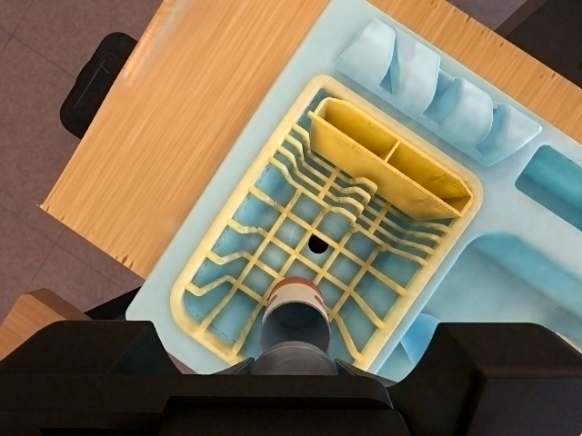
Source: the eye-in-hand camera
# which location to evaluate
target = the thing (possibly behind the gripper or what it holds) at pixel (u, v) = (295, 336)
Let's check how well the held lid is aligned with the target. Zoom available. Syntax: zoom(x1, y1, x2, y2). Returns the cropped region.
zoom(190, 256, 370, 436)
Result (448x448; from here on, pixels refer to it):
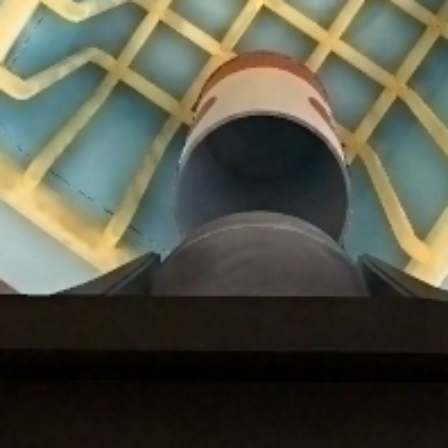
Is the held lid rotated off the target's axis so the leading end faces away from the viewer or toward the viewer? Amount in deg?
toward, 12°
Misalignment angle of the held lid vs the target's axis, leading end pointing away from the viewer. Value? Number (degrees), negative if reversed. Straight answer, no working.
-12
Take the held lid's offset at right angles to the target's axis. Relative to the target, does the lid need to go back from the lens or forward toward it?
Forward toward the lens, 8.8 mm.
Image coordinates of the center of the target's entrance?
(262, 199)
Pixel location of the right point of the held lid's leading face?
(356, 296)
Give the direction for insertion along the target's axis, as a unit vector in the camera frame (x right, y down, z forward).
[0.03, -0.02, 1.00]
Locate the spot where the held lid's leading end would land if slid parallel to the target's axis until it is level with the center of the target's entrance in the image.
(260, 234)
